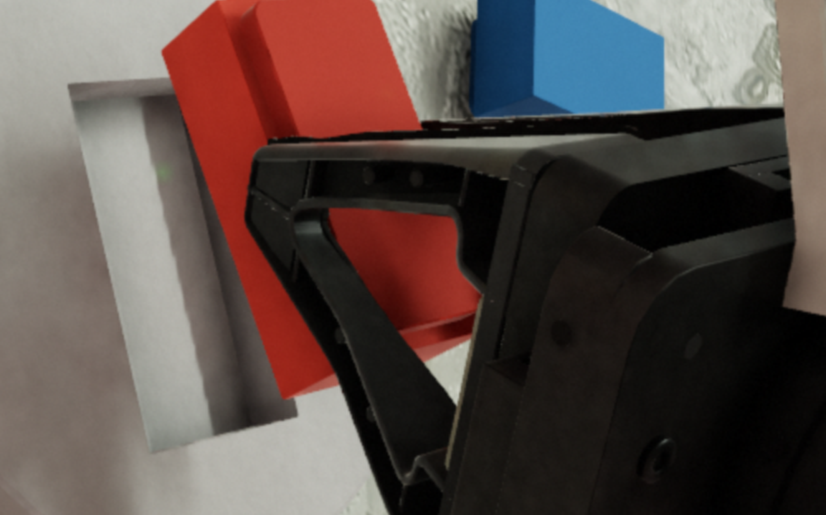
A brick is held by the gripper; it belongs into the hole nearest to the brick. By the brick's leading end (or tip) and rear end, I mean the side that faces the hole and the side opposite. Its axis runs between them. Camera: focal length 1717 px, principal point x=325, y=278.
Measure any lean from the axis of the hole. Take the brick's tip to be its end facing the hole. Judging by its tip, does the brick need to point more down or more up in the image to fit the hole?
up
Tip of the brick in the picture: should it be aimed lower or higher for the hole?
higher
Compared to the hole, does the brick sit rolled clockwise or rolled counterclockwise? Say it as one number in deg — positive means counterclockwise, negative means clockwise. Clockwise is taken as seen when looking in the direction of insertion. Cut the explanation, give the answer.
+1
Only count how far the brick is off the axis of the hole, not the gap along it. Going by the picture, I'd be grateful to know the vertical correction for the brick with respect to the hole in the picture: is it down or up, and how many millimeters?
Down, 2 mm
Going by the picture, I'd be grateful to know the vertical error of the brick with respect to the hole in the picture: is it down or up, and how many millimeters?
Up, 2 mm
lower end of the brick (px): x=293, y=209
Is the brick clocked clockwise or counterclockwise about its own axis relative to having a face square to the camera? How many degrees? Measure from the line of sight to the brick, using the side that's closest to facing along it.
clockwise, 19 deg
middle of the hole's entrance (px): x=186, y=255
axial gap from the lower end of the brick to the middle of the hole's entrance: 0.031 m
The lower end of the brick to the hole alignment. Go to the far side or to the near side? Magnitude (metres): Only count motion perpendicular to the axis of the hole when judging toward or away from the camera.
near side, 0.001 m
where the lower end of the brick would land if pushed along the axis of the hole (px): x=188, y=245
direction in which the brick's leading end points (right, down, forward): [-0.55, 0.34, 0.77]
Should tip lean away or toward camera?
toward
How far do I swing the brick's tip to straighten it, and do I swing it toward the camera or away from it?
4°, toward the camera
